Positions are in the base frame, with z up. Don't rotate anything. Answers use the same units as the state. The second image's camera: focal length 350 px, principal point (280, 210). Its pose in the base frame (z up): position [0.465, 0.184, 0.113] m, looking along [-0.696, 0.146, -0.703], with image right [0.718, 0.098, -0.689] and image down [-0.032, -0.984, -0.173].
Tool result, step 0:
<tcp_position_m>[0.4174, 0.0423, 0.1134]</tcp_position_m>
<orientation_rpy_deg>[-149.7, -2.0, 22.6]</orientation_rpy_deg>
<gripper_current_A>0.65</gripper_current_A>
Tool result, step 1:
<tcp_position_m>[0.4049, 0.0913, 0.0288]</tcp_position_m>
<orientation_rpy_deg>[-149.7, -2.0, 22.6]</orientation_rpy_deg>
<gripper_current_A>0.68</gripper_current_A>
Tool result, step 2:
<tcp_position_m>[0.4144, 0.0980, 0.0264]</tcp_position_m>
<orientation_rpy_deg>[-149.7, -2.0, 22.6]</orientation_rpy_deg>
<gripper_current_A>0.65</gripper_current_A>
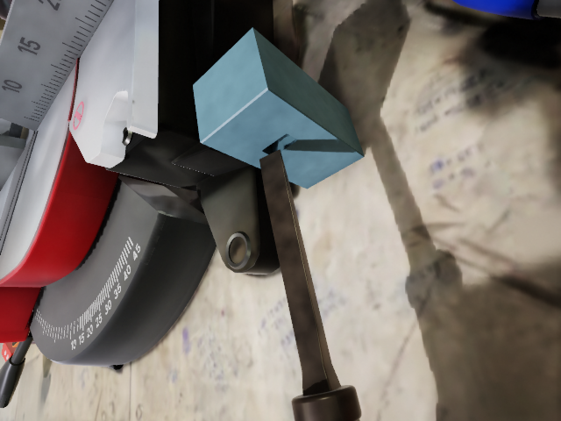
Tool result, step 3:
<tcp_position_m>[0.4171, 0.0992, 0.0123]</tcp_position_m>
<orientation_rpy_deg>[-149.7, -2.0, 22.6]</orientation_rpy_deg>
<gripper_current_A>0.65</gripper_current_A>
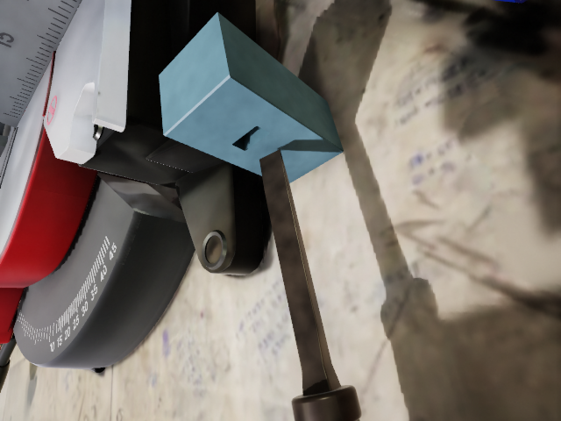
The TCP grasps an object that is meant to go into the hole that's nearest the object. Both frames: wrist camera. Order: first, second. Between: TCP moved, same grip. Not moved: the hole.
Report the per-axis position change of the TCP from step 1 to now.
[0.0122, 0.0079, -0.0165]
